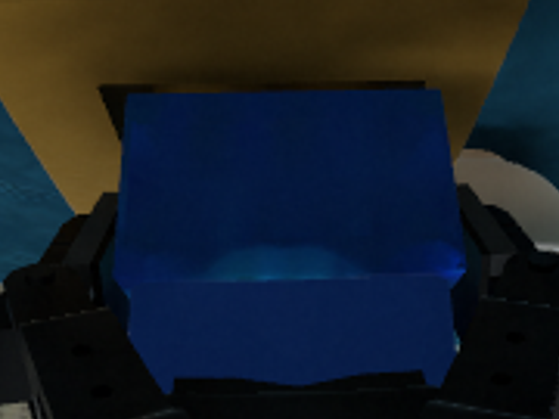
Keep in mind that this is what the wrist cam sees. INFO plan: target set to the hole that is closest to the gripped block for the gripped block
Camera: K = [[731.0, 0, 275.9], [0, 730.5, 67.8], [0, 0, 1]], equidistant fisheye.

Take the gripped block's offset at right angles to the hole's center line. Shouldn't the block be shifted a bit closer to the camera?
No
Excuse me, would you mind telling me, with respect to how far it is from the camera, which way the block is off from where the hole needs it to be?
Too near the camera
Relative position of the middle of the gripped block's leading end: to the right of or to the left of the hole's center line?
right
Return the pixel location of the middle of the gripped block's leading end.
[283, 161]
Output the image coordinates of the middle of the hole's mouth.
[264, 156]
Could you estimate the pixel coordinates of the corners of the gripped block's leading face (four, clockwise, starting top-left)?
[125, 93], [443, 88], [397, 207], [167, 212]
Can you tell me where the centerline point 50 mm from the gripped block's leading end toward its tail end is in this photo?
[289, 378]
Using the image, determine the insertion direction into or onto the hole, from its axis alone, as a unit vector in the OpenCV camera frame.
[-0.01, -0.84, 0.54]
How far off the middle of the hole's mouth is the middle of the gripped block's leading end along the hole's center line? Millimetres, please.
3 mm
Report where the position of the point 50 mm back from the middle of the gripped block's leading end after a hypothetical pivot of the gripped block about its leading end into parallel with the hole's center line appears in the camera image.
[287, 378]
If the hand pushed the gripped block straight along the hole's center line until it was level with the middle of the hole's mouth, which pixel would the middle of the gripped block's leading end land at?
[283, 149]
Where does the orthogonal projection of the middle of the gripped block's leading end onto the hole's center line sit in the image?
[264, 168]
